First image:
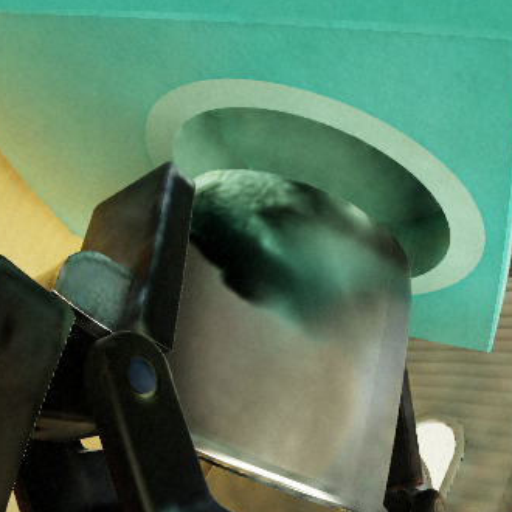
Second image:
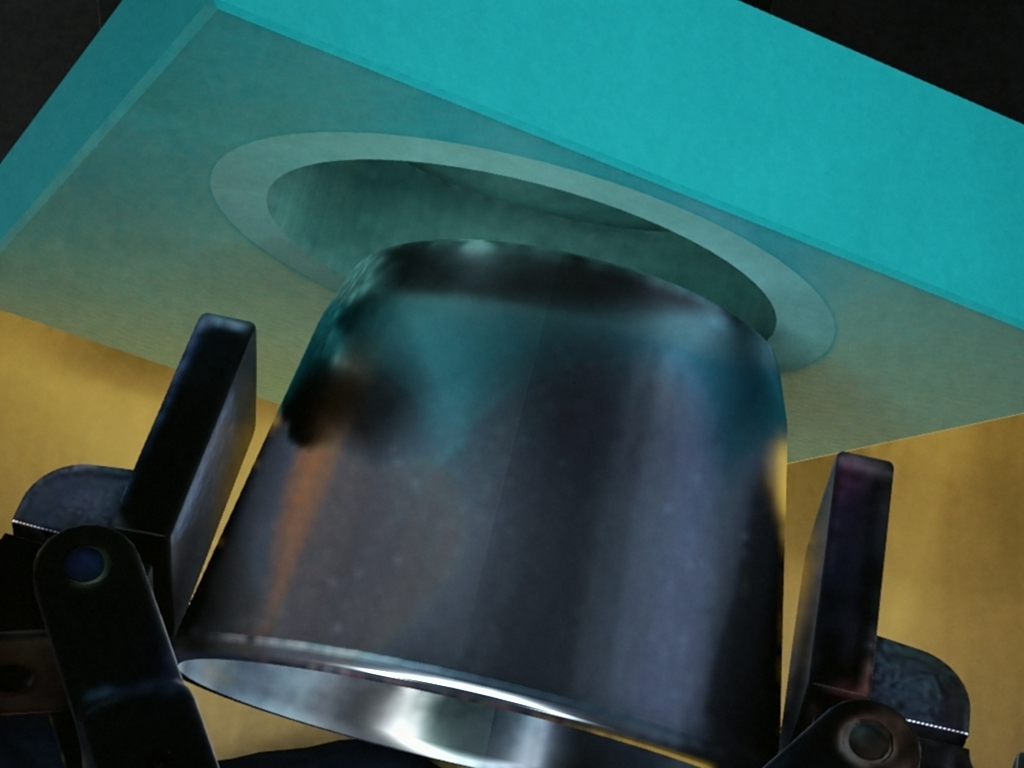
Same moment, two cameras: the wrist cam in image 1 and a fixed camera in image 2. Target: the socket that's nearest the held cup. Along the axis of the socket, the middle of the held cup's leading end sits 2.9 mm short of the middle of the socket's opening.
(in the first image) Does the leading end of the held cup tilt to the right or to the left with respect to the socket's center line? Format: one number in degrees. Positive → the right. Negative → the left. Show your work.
Leading end at (294, 237)
50 mm back along its center line: (208, 431)
If it were straight, that would be at (202, 429)
The difference has a component of 6.3 px to the right
At about 4.83 px/mm, that's 6.3 / 4.83 = 1.3 mm
Its back end leans asin(1.3 / 50) = 1° that way, so its leading end points to the left
Answer: -1
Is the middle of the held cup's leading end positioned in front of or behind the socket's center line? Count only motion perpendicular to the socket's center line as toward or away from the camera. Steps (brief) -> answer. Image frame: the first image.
The first image: leading end at (294, 237), socket at (304, 209)
The second image: leading end at (565, 317), socket at (519, 268)
Let g be the gap along the axis, d the offset away from the first image's camera, and s the offset to the right in the first image
s ≈ 0.6 mm
In the first image it looks 7.1 mm out along the axis: 0.89 g + 0.46 d = 7.1
In the second image it looks 7.5 mm across the axis (right is positive): 0.72 d + 0.69 s = 7.5
Solving: g = 2.9 mm, d = 9.8 mm
Answer: Behind
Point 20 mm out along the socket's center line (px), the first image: (269, 285)
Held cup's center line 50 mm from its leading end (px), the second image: (479, 690)
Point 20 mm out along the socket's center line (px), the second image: (480, 415)
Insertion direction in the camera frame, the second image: [0.24, -0.94, 0.25]
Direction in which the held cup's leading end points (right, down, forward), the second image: [0.22, -0.94, 0.26]
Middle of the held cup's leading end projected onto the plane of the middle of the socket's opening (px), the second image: (571, 296)
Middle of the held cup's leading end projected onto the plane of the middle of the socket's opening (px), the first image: (299, 227)
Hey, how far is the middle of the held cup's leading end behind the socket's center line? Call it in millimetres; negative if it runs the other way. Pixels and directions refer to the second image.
6.4
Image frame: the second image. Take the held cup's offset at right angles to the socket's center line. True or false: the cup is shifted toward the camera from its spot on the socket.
False
